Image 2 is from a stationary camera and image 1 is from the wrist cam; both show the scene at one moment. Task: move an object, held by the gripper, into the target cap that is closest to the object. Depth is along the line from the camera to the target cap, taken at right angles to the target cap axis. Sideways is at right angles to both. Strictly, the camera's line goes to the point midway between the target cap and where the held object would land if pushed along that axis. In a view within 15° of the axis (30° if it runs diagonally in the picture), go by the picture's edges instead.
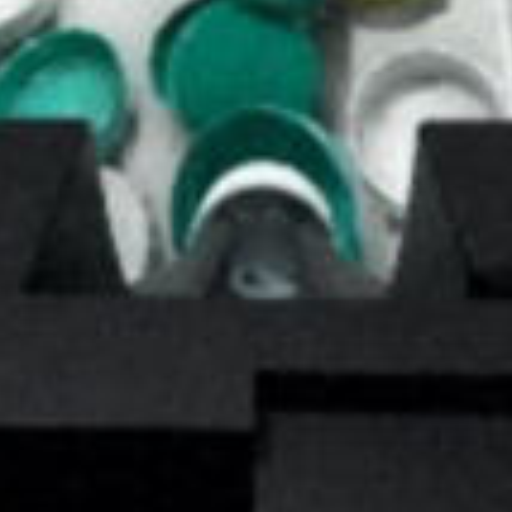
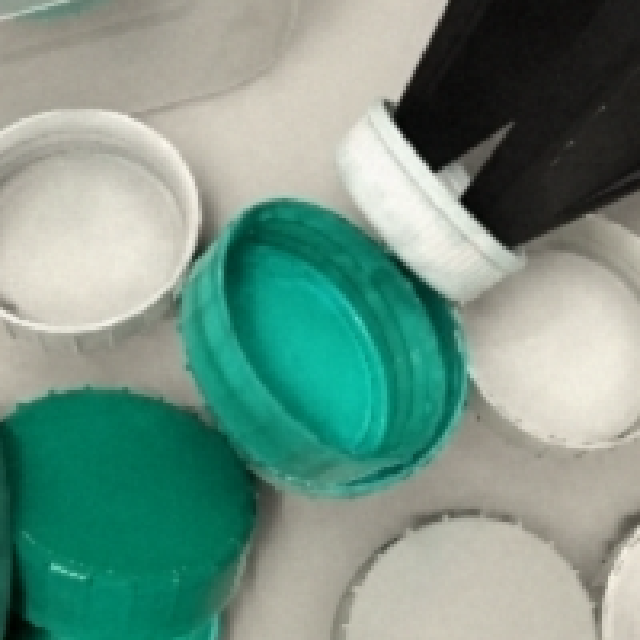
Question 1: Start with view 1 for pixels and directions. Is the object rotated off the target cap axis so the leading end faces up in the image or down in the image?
Up
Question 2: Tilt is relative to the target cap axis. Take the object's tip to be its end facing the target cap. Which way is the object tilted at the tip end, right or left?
Left
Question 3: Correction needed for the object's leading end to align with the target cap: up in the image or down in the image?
Down
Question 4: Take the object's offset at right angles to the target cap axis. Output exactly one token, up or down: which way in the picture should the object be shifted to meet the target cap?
down
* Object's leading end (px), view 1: (265, 230)
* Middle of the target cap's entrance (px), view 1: (258, 217)
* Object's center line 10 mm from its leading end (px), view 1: (263, 266)
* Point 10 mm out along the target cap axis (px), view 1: (244, 231)
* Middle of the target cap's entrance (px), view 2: (341, 324)
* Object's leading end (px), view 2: (397, 228)
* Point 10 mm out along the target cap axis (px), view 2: (391, 291)
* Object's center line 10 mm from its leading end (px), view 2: (454, 177)
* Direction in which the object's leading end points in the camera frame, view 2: [-0.68, 0.61, 0.41]
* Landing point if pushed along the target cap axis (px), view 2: (316, 287)
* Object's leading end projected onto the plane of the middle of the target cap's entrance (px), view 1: (284, 208)
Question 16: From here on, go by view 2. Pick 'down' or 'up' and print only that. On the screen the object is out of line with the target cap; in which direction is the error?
up
